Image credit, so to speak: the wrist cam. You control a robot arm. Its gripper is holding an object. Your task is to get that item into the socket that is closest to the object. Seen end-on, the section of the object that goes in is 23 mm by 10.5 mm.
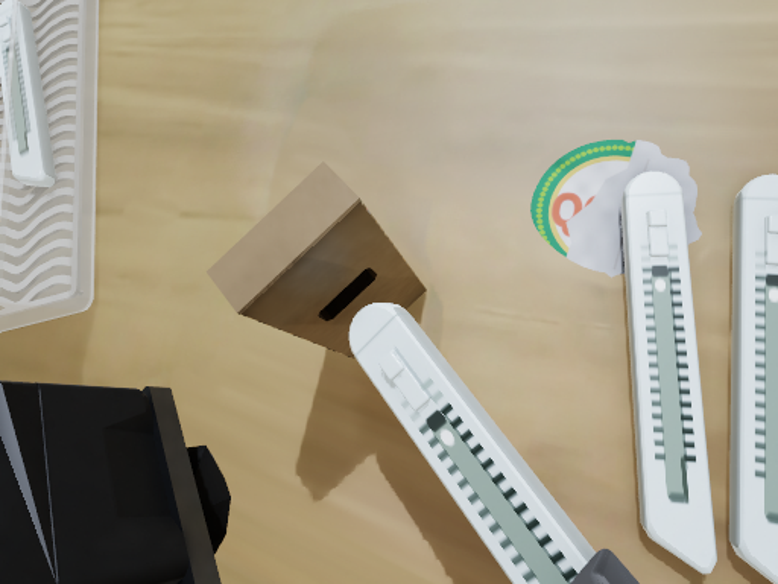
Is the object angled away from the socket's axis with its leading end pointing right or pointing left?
right

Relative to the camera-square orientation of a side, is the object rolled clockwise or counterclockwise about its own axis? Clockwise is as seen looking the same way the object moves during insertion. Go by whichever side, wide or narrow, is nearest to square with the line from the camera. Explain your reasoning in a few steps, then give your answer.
Across its leading end, its midline runs from (354,321) to (375,300)
Square to the camera, that would run from (351,320) to (377,301)
So it's rolled about 24° counterclockwise
Answer: counterclockwise

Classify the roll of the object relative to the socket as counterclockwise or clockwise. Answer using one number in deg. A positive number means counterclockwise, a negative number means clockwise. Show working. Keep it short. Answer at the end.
Across its leading end, its midline runs from (354,321) to (375,300)
Matched to the socket, that would run from (352,321) to (377,301)
So it's rolled about 18° counterclockwise
Answer: 18

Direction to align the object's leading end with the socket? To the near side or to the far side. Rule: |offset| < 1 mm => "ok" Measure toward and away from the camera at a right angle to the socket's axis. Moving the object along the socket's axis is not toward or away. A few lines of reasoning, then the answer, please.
Leading end at (364,311), socket at (348,295)
Gap along the axis ≈ 10.8 mm
Pushed straight in, it lands at (345,289)
Its miss has a component of 5.6 px to the near side
Scale that way ≈ 1.13 px/mm
Offset = 5.6 / 1.13 = 5.0 mm
Answer: far side
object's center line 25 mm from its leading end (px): (406,368)
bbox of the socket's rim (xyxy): [318, 268, 376, 321]
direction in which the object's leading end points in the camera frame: [-0.57, -0.73, 0.37]
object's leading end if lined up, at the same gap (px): (366,316)
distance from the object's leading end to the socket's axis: 5.0 mm
